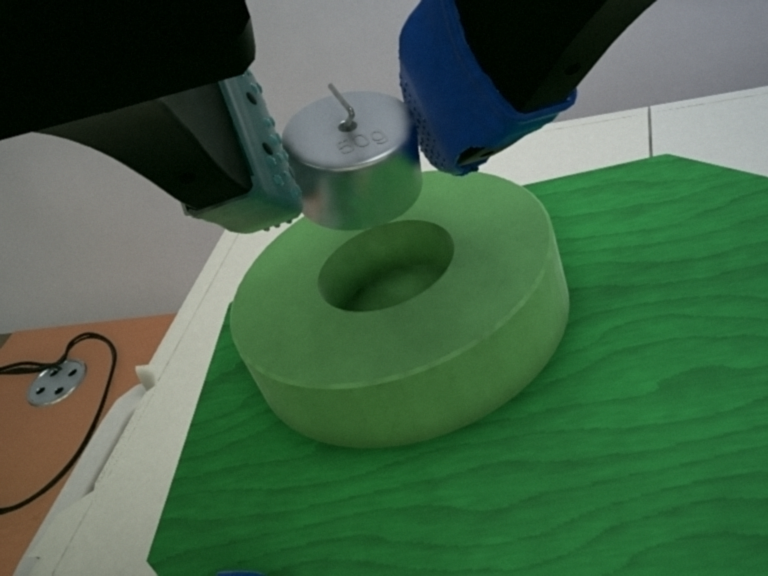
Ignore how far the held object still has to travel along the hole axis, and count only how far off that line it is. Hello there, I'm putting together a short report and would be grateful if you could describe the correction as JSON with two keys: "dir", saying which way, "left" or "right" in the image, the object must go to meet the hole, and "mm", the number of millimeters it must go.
{"dir": "left", "mm": 0.6}

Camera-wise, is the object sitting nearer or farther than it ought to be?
farther

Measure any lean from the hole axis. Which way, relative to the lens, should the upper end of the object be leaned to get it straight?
Away from the lens

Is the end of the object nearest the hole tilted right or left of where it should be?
left
